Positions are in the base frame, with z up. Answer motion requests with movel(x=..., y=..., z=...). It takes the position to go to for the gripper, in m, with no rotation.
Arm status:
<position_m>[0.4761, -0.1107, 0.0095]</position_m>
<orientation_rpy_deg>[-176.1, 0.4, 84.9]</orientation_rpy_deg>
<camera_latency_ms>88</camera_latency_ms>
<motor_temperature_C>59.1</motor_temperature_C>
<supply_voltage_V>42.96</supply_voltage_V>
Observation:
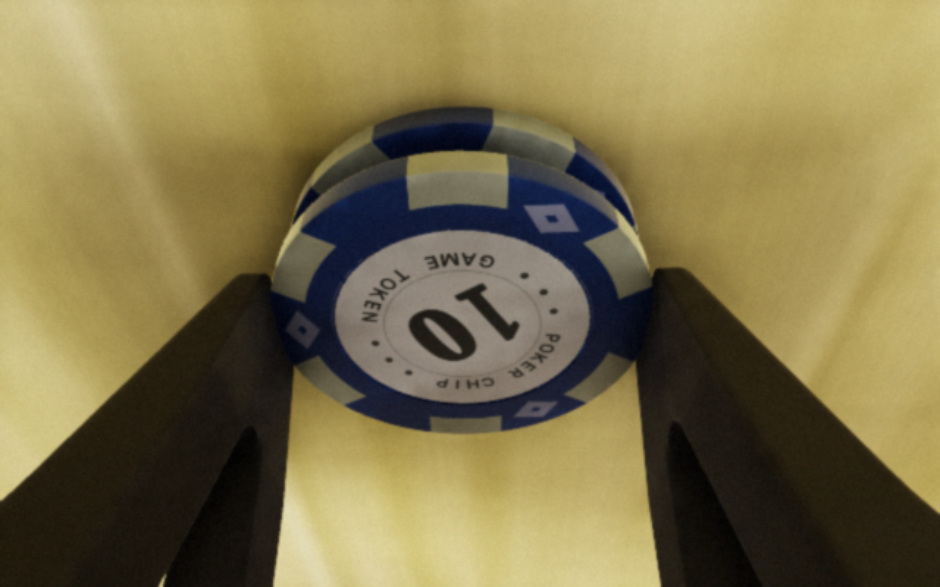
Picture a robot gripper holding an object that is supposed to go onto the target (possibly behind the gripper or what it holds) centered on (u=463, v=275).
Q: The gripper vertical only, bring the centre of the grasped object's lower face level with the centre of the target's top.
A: movel(x=0.4761, y=-0.1107, z=0.0039)
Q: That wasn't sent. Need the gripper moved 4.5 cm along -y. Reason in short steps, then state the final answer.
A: Now at [0.4761, -0.1107, 0.0095]
Move by [0.0000, -0.0450, 0.0000]
x: 0.4761 + 0.0000 = 0.4761
y: -0.1107 - 0.0450 = -0.1557
z: 0.0095 + 0.0000 = 0.0095
=> movel(x=0.4761, y=-0.1557, z=0.0095)
